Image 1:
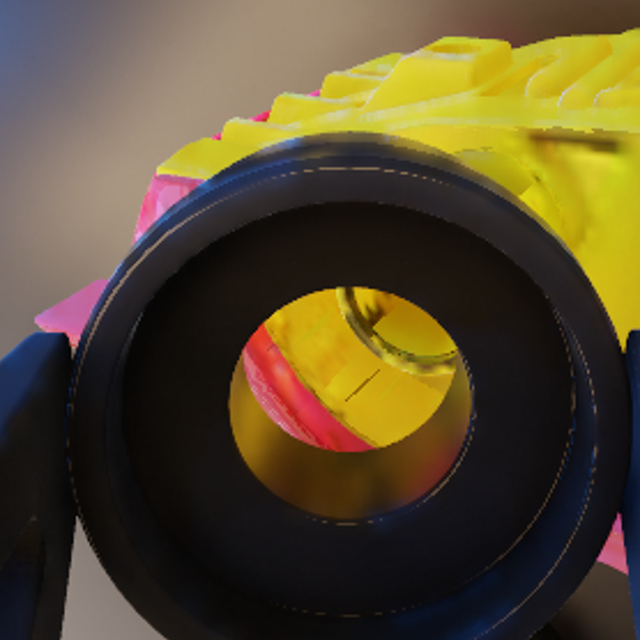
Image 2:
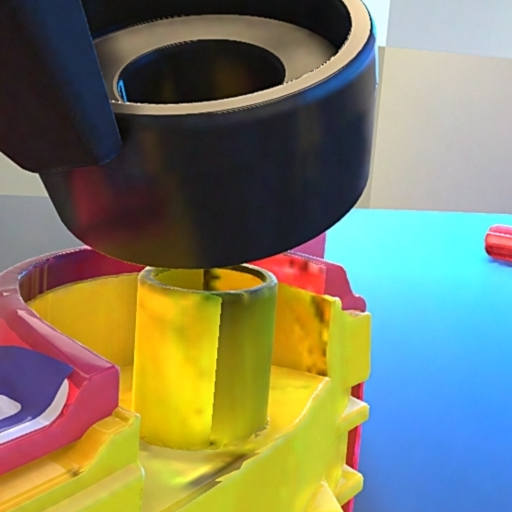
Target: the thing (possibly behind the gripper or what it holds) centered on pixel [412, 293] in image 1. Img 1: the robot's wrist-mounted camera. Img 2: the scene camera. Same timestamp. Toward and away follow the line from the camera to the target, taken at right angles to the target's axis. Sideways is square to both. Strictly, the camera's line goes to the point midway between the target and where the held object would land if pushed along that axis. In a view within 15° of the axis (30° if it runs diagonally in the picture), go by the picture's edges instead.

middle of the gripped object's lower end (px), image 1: (350, 348)
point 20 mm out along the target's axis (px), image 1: (327, 370)
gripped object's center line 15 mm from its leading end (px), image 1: (350, 404)
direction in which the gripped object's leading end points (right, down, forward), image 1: [-0.03, -0.13, 0.99]
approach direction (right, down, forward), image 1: [0.43, -0.24, 0.87]
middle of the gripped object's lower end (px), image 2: (217, 170)
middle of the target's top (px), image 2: (209, 275)
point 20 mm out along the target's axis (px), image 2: (218, 142)
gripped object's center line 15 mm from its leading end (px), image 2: (202, 78)
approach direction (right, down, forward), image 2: [-0.12, 0.98, 0.18]
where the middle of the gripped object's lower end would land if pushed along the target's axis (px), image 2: (211, 276)
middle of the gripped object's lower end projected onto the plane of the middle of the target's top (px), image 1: (416, 289)

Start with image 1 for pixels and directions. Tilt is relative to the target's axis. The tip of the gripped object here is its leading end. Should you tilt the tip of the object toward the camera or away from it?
toward

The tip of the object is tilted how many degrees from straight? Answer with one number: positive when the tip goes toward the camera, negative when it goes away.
-25°

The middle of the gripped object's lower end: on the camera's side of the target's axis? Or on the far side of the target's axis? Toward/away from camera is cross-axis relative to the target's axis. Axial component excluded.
camera's side

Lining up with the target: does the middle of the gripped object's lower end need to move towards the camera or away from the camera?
away
